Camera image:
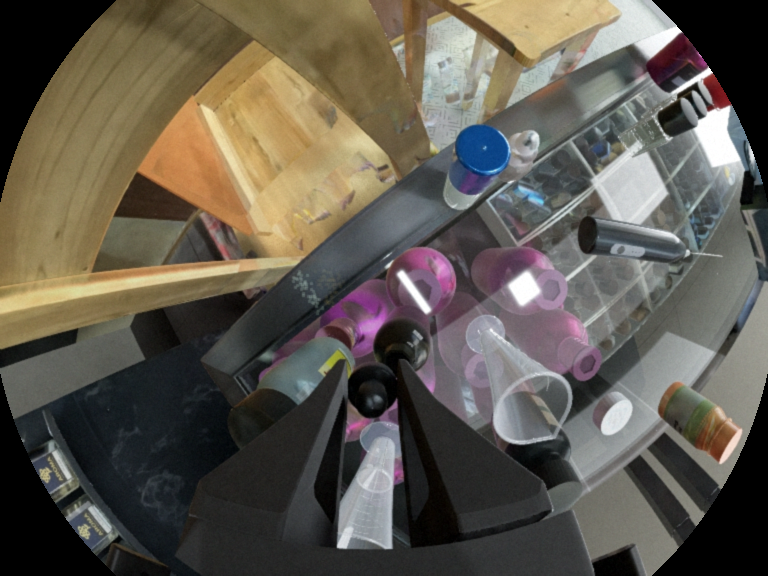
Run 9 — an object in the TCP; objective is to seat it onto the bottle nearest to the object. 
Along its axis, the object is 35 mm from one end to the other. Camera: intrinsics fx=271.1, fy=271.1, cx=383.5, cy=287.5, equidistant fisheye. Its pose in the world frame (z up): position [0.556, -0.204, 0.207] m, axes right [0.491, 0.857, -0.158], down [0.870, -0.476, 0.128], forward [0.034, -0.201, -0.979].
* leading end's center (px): [372, 384]
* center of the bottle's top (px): [396, 364]
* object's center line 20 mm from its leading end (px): [371, 395]
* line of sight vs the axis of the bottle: 24°
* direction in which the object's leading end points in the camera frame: [-0.03, 0.12, 0.99]
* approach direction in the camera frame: [0.16, -0.13, 0.98]
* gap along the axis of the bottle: 19.9 mm
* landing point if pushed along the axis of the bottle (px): [380, 367]
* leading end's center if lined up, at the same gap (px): [391, 381]

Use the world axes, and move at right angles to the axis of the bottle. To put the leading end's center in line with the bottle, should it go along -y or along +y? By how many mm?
8.7 mm +y

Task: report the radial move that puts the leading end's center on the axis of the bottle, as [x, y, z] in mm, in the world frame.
[2.5, 8.7, 0.0]

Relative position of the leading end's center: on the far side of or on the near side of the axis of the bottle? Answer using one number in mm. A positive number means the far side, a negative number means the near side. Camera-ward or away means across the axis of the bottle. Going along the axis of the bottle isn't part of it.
+4.7

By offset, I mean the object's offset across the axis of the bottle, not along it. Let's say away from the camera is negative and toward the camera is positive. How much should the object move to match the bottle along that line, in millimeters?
+4.7 mm

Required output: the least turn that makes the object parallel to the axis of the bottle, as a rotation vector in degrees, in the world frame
[16, 7, 0]

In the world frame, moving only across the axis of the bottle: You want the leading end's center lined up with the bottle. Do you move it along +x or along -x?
+x

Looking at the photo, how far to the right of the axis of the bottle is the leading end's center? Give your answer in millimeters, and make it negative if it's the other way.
-7.7

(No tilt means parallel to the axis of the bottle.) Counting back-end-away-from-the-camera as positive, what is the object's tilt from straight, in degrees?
-17 degrees

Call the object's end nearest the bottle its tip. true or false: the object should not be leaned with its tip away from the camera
true
